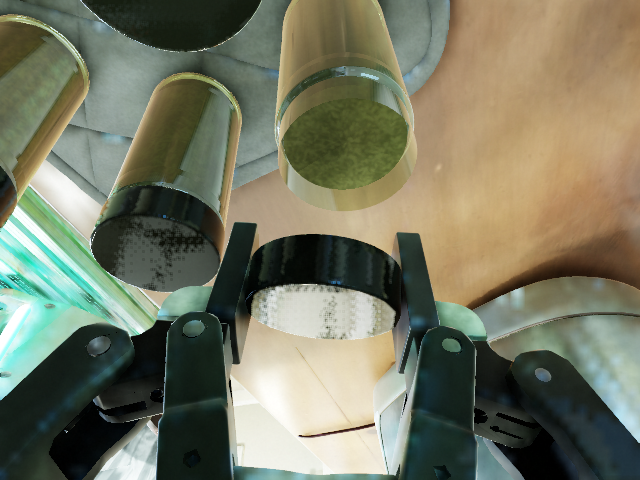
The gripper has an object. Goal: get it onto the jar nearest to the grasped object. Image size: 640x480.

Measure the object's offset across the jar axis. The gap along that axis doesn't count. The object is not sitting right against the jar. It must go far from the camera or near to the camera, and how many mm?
Near to the camera, by 23.4 mm.
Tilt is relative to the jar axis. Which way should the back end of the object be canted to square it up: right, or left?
It should be canted right.
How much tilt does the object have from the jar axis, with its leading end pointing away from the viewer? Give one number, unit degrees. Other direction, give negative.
-11.5
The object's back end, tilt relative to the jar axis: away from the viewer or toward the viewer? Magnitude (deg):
11.5 deg away
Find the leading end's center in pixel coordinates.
[325, 272]
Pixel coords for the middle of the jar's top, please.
[345, 143]
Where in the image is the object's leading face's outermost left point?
[253, 268]
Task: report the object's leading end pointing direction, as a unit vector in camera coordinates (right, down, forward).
[0.10, -0.86, 0.50]
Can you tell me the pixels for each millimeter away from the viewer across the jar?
2.8
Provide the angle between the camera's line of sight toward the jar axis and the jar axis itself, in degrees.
35.4
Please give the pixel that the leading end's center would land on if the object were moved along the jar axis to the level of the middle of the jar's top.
[322, 202]
